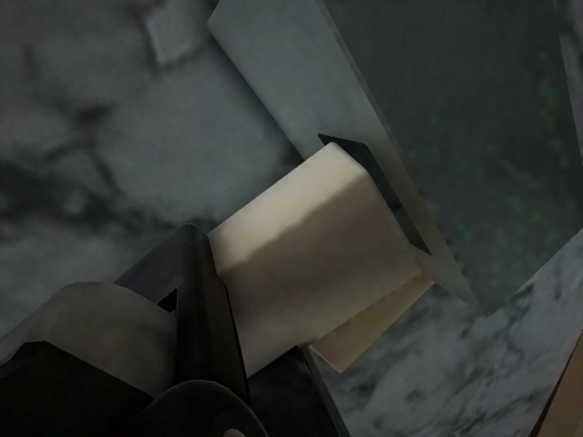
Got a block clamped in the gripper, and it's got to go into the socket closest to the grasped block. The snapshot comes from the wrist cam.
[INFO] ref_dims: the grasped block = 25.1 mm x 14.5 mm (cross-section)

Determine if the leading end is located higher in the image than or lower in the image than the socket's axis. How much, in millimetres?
lower, 2.5 mm
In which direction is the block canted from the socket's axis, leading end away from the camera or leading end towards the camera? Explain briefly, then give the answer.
If it were straight, the block would be seen about 74° from end-on
It's seen about 84° from end-on
Its back end leans 84 - 74 = 10° away from the camera, so its leading end points towards the camera
So: towards
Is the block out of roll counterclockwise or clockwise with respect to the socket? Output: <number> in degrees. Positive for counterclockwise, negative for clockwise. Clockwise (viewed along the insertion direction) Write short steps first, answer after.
Across its leading end, its midline runs from (347, 151) to (406, 247)
Matched to the socket, that would run from (346, 150) to (408, 249)
So it's rolled about 3° clockwise
So: -3
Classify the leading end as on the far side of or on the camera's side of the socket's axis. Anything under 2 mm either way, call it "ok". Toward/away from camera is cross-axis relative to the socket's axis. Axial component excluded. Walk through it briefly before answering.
Leading end at (380, 205), socket at (373, 193)
Gap along the axis ≈ 3.1 mm
Pushed straight in, it lands at (393, 193)
Its miss has a component of 13.8 px towards the camera
Scale that way ≈ 1.62 px/mm
Offset = 13.8 / 1.62 = 8.5 mm
So: camera's side
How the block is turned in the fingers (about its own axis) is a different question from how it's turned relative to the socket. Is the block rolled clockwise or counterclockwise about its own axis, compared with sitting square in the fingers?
clockwise
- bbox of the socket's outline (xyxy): [316, 132, 433, 256]
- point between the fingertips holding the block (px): (208, 307)
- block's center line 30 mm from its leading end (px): (247, 298)
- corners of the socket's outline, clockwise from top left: (316, 132), (366, 143), (433, 256), (378, 225)
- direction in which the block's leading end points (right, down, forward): [0.80, -0.58, -0.13]
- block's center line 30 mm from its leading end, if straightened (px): (253, 322)
